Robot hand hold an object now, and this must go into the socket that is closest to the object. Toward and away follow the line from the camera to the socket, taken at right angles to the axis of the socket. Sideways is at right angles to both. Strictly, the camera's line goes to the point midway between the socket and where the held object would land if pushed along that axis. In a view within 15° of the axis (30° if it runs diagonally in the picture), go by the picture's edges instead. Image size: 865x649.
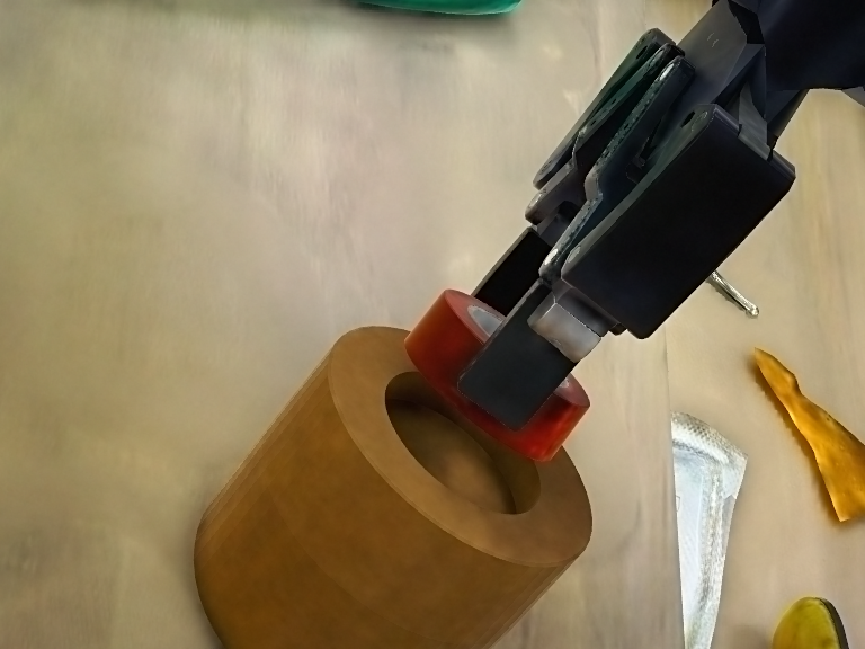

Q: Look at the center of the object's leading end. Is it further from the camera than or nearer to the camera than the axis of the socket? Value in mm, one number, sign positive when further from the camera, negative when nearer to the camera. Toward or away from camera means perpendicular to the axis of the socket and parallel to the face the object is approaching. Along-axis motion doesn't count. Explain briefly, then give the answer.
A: Leading end at [476, 399], socket at [464, 440]
Gap along the axis ≈ 10.2 mm
Pushed straight in, it lands at [455, 424]
Its miss has a component of 7.4 px further from the camera
Scale that way ≈ 1.68 px/mm
Offset = 7.4 / 1.68 = 4.4 mm
So: 4.4
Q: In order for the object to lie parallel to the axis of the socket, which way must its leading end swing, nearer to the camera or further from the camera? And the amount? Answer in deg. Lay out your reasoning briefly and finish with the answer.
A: Leading end at [476, 399]
10 mm back along its center line: [499, 372]
If it were straight, that would be at [497, 375]
The difference has a component of 4.1 px further from the camera
At about 1.59 px/mm, that's 4.1 / 1.59 = 2.6 mm
Its back end leans asin(2.6 / 10) = 15° that way, so its leading end points nearer to the camera
So: 15° further
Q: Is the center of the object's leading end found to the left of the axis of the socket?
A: Yes
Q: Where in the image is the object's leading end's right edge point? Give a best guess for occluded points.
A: [550, 460]
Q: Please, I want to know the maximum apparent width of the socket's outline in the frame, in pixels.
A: 191
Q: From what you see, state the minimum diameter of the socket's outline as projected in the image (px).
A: 90
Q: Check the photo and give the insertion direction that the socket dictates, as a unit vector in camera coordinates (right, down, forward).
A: [-0.57, 0.69, 0.44]
